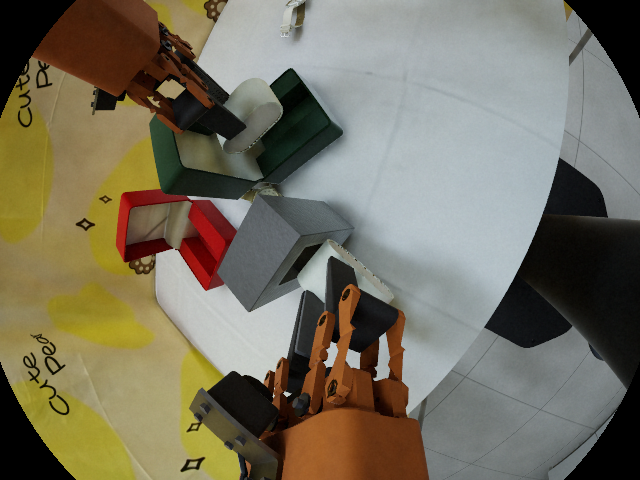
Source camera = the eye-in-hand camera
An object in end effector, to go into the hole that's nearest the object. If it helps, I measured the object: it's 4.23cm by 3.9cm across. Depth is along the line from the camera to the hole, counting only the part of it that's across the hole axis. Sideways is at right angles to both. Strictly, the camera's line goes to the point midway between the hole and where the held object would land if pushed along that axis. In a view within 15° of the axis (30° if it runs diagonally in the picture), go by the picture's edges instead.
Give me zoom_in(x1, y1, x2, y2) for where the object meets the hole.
zoom_in(260, 200, 370, 310)
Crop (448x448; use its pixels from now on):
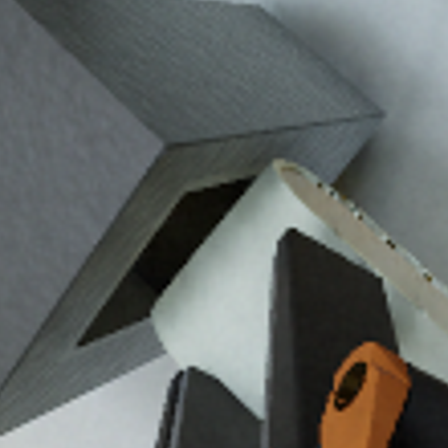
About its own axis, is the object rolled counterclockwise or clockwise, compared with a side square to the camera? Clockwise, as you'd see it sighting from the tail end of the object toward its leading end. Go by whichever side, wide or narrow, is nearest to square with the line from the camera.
counterclockwise
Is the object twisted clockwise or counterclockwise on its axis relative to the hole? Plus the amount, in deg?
9° clockwise
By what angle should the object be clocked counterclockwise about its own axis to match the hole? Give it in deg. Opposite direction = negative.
+9
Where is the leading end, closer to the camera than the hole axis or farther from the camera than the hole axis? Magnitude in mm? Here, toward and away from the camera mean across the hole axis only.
Can't tell exactly from this view: somewhere between 1.0 mm closer and 12.0 mm farther. I'd look again from closer, or from another side.
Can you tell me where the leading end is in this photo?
(218, 231)
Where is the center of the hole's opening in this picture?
(176, 258)
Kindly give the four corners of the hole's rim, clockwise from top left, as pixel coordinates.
(183, 192), (275, 170), (171, 308), (70, 351)
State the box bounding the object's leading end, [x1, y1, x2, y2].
[148, 156, 283, 302]
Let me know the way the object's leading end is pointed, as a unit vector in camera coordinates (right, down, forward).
[-0.71, -0.64, 0.28]
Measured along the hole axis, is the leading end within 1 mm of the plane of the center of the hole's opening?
yes
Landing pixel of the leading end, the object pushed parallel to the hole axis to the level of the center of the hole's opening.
(218, 231)
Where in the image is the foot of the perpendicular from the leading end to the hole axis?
(176, 258)
